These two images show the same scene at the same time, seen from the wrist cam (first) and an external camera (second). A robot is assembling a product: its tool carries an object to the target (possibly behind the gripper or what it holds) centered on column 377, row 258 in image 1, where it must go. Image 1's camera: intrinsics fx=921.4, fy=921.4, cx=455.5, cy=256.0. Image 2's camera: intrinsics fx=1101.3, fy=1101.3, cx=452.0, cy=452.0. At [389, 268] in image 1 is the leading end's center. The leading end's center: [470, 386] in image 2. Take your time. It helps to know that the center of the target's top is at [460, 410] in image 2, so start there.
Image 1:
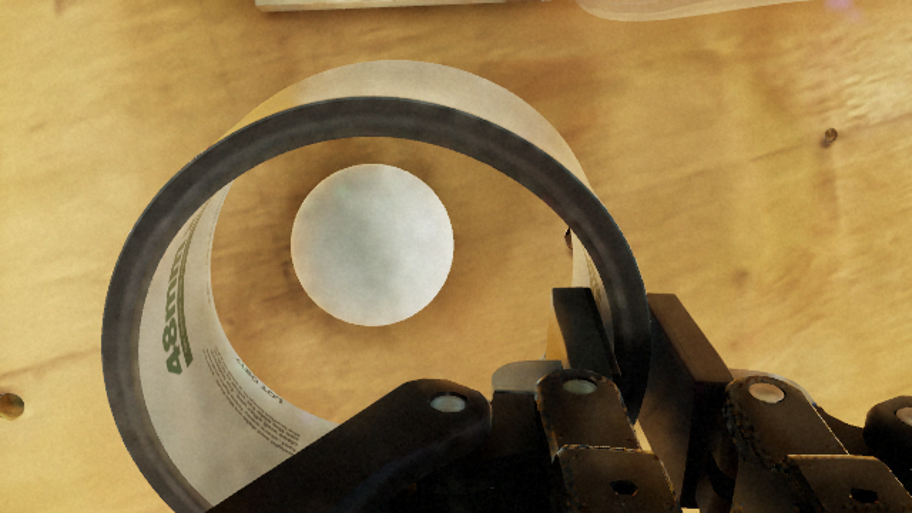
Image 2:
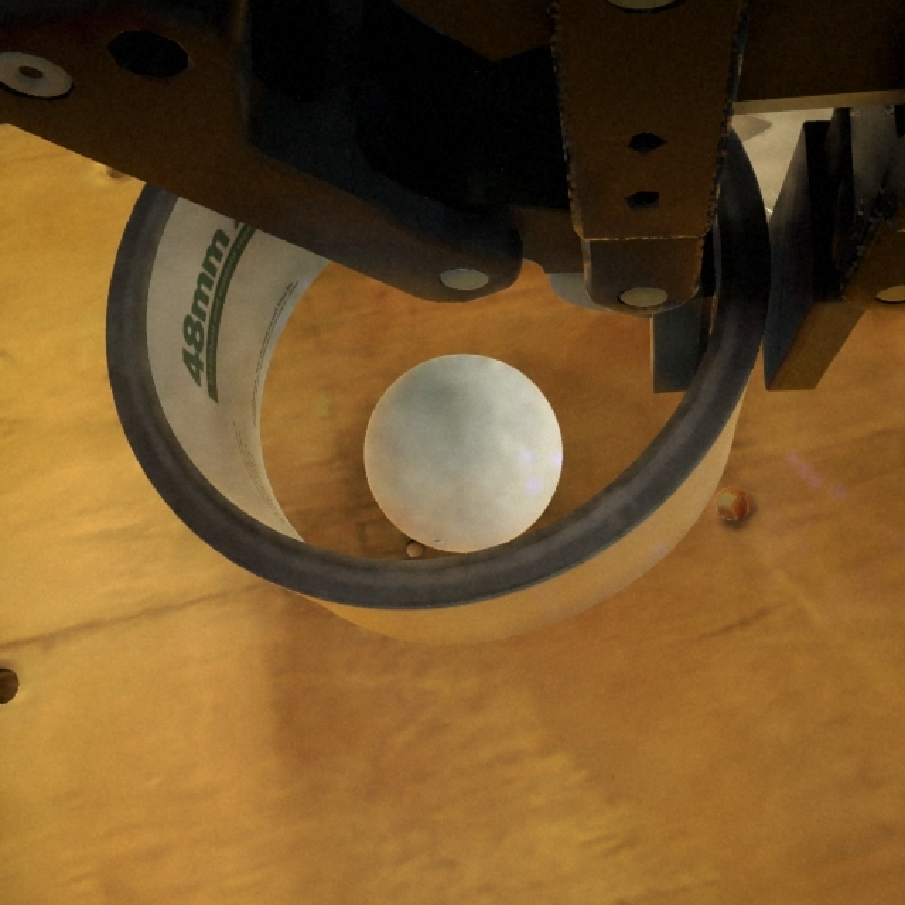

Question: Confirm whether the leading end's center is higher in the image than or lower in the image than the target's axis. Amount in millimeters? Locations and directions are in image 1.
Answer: 0.4 mm lower

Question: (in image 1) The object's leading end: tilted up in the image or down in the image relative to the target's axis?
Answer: Up
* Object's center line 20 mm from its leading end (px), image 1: [382, 301]
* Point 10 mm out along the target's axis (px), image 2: [459, 384]
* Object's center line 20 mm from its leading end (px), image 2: [450, 345]
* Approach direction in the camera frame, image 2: [0.03, 0.42, 0.91]
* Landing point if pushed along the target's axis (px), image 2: [471, 412]
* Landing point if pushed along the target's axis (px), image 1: [386, 260]

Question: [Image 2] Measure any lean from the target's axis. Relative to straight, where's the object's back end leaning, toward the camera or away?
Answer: It's leaning toward the camera.

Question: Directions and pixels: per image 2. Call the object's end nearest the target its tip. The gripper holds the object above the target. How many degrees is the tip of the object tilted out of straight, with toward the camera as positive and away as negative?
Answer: -8°
